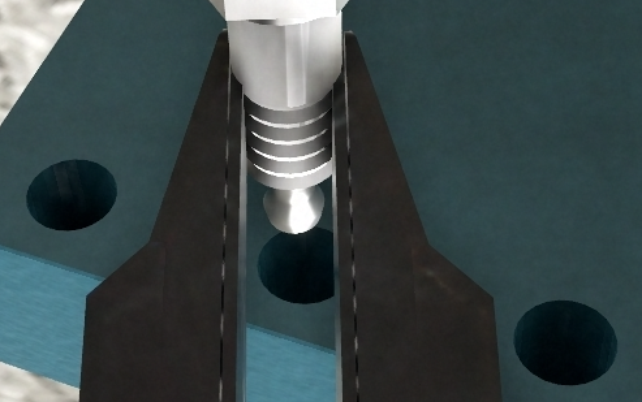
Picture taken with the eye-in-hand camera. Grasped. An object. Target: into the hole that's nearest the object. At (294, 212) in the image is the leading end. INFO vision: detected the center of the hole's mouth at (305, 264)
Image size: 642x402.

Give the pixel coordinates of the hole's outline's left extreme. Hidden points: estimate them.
(257, 267)

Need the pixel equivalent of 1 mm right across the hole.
8.8

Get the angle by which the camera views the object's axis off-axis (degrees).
39°

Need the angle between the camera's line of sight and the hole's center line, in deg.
36°

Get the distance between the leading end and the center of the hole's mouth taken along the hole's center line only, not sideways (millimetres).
15.7 mm

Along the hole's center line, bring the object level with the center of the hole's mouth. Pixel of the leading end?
(301, 298)

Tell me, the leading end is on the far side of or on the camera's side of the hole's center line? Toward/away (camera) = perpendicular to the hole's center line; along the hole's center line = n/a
camera's side

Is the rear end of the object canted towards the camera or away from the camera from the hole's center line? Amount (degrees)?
away, 1°

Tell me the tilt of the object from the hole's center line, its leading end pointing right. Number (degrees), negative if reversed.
-1
